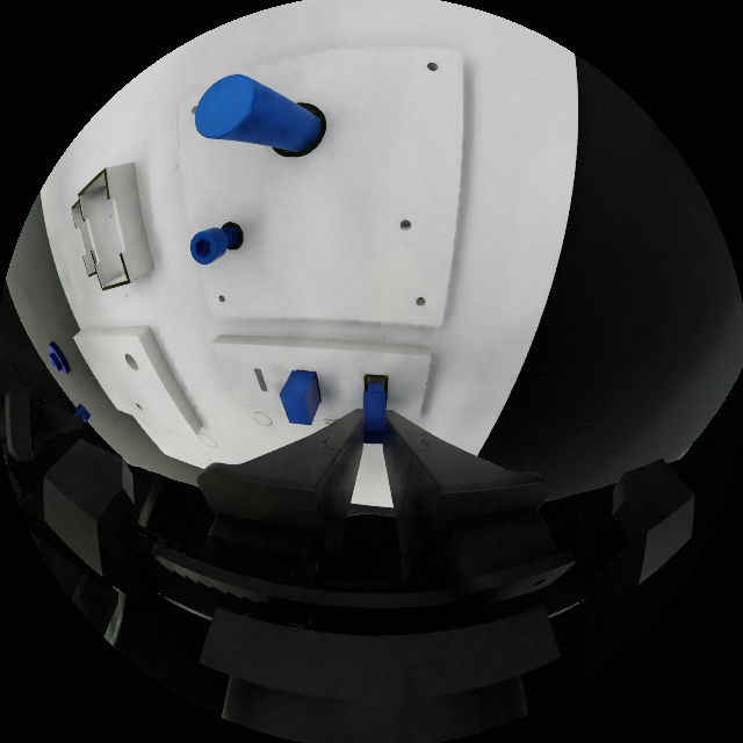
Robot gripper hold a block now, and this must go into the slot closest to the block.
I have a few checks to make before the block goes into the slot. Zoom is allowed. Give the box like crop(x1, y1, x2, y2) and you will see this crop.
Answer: crop(310, 340, 430, 460)
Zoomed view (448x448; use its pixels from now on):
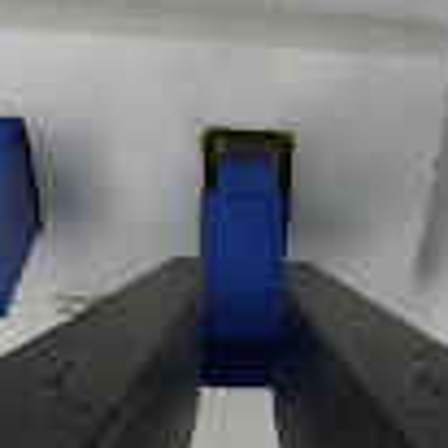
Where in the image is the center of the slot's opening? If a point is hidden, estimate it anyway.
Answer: (246, 196)
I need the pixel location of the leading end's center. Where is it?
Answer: (242, 207)
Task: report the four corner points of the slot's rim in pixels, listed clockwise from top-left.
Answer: (215, 136), (281, 142), (275, 250), (215, 245)
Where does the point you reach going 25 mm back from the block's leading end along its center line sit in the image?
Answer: (238, 354)
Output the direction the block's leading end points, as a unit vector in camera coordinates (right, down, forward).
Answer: [0.02, -0.61, 0.79]
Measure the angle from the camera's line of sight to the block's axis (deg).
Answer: 43°
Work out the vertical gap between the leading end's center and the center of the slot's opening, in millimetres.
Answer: 2 mm
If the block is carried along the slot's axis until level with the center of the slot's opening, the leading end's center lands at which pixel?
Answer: (243, 195)
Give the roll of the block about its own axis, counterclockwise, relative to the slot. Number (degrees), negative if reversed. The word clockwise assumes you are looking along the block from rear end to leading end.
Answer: 0
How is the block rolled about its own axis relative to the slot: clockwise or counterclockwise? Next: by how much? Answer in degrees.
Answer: 0°
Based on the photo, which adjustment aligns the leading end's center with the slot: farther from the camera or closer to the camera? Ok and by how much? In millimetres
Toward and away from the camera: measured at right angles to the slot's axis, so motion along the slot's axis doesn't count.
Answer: 0 mm
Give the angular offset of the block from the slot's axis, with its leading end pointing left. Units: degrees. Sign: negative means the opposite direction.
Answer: 5
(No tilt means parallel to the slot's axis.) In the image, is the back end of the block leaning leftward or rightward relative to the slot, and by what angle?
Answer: Rightward, 5°
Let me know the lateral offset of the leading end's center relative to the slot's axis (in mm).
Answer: 0 mm
